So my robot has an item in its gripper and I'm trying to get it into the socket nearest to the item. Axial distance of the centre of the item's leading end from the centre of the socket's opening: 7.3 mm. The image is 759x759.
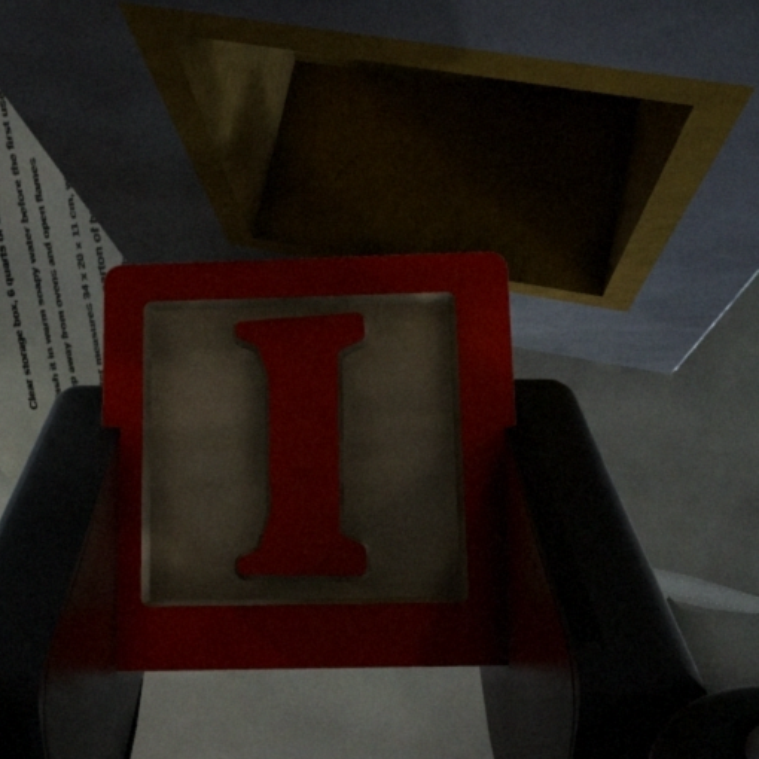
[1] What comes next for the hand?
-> Tilt the item's rear end 14° to the left, pivoting on its leading end. Turn it 4° anticlockwise, as seen from its rear end. Shift the item 6.4 mm to the right and 15.0 mm nearer to the camera. Then guide it straight in.

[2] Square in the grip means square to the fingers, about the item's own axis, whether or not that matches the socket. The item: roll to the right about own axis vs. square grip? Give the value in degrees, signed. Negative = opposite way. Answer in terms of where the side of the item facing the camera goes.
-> -1

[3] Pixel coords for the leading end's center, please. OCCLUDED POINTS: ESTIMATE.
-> x=309, y=321

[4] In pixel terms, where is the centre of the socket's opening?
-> x=421, y=187

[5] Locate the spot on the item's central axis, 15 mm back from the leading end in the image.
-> x=313, y=492

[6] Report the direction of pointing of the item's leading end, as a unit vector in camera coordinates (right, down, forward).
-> [-0.02, -0.99, 0.16]

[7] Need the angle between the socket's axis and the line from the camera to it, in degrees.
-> 66

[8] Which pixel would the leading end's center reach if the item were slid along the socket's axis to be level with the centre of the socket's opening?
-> x=328, y=241

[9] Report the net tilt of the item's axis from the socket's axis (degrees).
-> 14
